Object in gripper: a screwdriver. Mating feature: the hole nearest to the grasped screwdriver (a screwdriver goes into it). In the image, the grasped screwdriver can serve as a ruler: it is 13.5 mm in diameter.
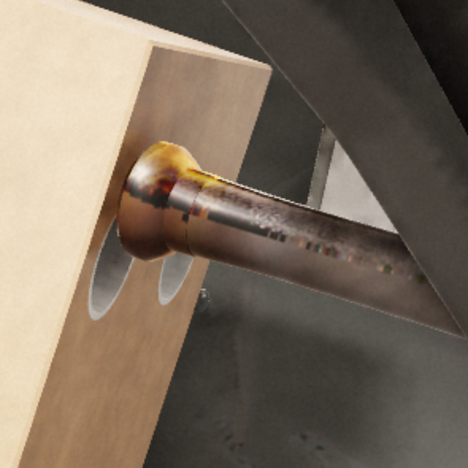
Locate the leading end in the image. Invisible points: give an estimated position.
[140, 196]
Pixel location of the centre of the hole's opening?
[117, 254]
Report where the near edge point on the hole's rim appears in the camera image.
[101, 249]
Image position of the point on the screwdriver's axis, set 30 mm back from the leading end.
[375, 268]
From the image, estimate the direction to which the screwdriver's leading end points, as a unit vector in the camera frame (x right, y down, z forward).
[-0.89, -0.28, 0.36]
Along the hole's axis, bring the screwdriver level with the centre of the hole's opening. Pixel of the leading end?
[127, 192]
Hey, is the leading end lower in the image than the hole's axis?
no
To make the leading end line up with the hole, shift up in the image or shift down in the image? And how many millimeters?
down, 7 mm
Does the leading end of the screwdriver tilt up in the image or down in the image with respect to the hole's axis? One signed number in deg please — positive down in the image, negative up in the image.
2
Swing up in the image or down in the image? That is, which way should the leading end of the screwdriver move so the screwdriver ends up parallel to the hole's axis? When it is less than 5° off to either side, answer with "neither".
neither
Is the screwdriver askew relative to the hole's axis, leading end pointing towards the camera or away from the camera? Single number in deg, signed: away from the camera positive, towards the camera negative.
13
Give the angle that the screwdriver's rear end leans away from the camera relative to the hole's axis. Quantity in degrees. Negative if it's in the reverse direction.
-13
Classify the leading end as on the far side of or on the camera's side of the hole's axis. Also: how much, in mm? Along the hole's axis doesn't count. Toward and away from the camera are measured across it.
camera's side, 5 mm
